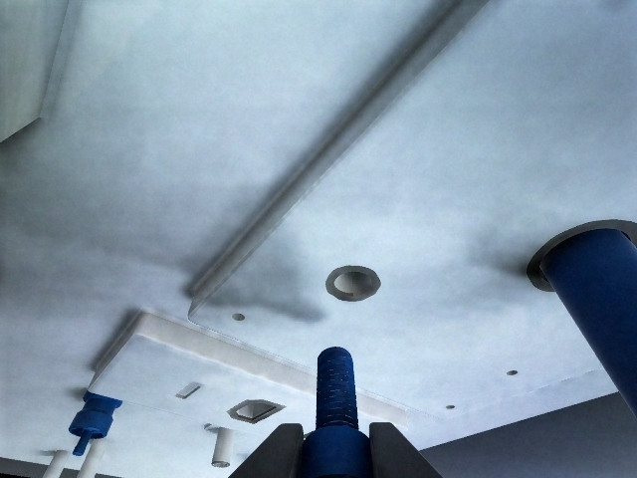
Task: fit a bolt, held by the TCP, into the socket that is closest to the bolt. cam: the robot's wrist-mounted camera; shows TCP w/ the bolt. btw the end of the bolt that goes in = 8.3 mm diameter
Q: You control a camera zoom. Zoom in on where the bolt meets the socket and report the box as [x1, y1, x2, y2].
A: [160, 188, 450, 478]
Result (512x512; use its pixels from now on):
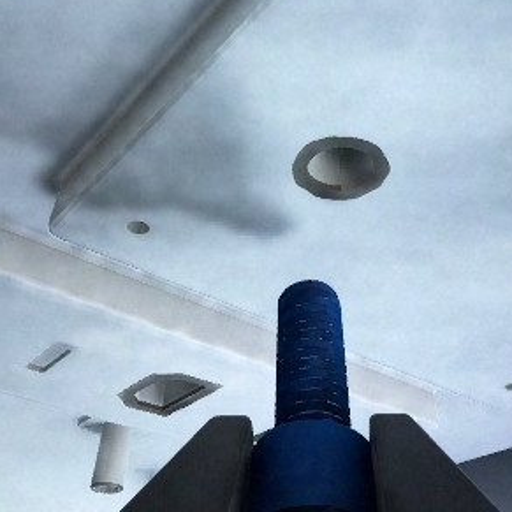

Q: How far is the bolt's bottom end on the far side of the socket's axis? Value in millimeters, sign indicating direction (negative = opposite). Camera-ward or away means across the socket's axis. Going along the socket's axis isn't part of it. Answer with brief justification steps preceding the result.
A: Leading end at [309, 303], socket at [340, 169]
Gap along the axis ≈ 11.7 mm
Pushed straight in, it lands at [307, 228]
Its miss has a component of 56.6 px away from the camera
Scale that way ≈ 4.4 px/mm
Offset = 56.6 / 4.4 = 12.9 mm
So: 12.9

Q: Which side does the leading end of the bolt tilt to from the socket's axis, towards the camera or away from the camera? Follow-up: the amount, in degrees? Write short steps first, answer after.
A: If it were straight, the bolt would be seen about 62° from end-on
It's seen about 46° from end-on
Its back end leans 62 - 46 = 16° towards the camera, so its leading end points away from the camera
So: Away, 16 degrees

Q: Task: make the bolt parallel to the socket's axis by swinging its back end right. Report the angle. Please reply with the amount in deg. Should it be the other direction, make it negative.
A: 0

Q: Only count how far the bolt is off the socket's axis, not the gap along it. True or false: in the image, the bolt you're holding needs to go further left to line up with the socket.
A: False

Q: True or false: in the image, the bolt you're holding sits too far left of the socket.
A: True
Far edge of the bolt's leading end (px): [311, 326]
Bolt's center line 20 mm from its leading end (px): [312, 454]
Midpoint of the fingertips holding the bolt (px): [322, 440]
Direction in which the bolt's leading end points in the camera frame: [0.03, -0.44, 0.90]
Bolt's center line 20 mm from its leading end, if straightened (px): [314, 480]
